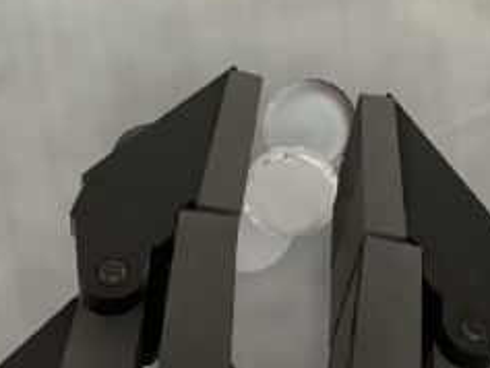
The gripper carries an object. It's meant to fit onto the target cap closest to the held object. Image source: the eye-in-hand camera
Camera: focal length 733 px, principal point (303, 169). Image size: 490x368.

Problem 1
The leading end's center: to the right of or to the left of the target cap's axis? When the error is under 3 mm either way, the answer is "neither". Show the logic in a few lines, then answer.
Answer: Leading end at (290, 190), target cap at (310, 126)
Gap along the axis ≈ 3.6 mm
Pushed straight on, it lands at (290, 187)
Its miss has a component of 20.4 px to the left
Scale that way ≈ 4.93 px/mm
Offset = 20.4 / 4.93 = 4.1 mm
=> left
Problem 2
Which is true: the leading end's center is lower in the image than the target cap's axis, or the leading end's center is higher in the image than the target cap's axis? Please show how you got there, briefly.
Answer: Leading end at (290, 190), target cap at (310, 126)
Gap along the axis ≈ 3.6 mm
Pushed straight on, it lands at (290, 187)
Its miss has a component of 60.3 px toward the bottom of the picture
Scale that way ≈ 4.89 px/mm
Offset = 60.3 / 4.89 = 12.3 mm
=> lower
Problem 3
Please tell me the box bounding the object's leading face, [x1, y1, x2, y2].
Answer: [242, 146, 338, 232]
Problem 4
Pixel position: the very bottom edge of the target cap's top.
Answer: (310, 174)
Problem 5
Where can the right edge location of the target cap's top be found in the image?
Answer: (358, 126)
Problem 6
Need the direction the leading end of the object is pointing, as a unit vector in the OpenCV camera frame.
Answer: [-0.04, -0.42, 0.91]
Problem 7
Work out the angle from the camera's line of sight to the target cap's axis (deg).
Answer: 7
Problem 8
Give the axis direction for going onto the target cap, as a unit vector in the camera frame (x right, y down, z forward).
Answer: [-0.05, -0.16, 0.99]
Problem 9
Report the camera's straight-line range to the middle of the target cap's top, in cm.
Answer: 14.8 cm
